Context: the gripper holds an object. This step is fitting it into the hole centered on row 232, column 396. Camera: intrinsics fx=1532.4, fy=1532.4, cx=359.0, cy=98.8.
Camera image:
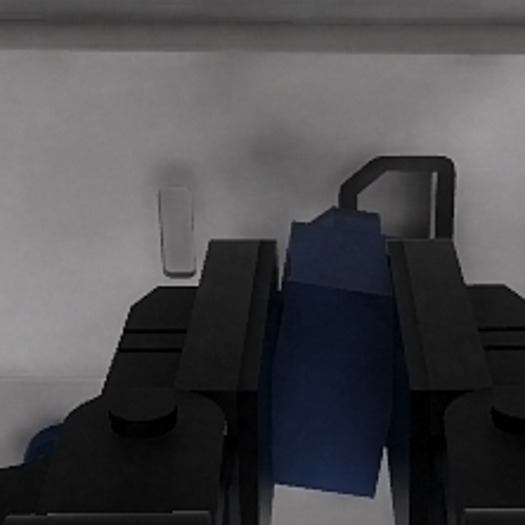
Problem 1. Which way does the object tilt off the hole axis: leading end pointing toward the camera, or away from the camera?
Away
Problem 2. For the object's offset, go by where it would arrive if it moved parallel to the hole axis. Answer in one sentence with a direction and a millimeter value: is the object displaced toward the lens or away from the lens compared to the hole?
It is displaced 8.7 mm toward the lens.
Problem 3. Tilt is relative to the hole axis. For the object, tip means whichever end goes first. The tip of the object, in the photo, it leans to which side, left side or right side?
left
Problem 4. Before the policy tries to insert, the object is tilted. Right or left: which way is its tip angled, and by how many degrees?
Left, 2 degrees
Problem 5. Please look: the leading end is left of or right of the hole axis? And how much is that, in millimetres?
7.6 mm left
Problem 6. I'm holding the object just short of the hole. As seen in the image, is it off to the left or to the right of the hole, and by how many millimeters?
To the left, 7.6 mm
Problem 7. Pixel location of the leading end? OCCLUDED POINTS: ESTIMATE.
[331, 281]
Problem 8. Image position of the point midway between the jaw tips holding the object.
[332, 356]
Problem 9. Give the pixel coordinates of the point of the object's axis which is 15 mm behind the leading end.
[331, 339]
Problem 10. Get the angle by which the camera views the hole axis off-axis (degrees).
36
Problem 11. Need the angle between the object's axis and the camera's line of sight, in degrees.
23
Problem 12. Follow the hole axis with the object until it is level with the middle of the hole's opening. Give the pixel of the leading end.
[335, 174]
